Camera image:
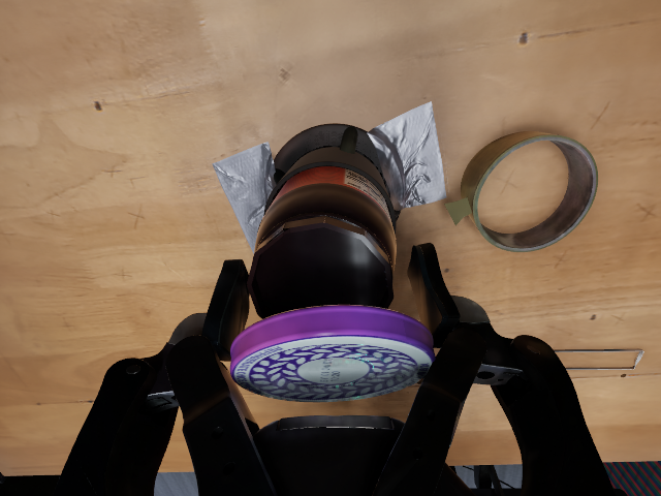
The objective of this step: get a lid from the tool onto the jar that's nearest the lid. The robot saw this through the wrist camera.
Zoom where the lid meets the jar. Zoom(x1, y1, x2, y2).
zoom(120, 146, 470, 496)
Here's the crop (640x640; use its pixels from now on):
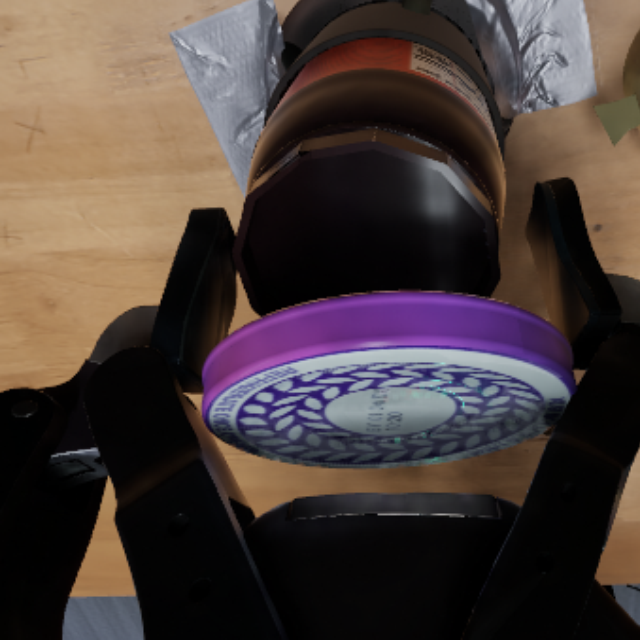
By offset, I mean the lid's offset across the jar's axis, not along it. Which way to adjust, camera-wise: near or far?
Near.
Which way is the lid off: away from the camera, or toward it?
away
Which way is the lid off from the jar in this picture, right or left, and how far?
Right, 7 mm
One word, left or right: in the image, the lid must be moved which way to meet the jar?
left
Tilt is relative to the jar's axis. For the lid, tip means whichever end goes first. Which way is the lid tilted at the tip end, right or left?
Left
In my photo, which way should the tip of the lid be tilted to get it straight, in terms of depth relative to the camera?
Away from the camera
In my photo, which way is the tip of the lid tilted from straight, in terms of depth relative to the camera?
Toward the camera
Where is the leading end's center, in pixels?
(388, 378)
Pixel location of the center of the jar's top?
(365, 265)
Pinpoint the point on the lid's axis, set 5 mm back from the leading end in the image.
(390, 405)
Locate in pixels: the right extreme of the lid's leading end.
(563, 373)
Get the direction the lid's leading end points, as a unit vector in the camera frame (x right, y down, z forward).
[-0.05, -0.78, 0.63]
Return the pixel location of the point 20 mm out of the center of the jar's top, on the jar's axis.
(356, 323)
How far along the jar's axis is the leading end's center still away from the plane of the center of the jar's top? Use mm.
28 mm
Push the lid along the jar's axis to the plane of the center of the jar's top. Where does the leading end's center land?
(394, 289)
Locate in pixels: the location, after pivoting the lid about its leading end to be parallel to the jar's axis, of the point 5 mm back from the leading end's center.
(387, 398)
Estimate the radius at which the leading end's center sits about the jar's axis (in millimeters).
9 mm
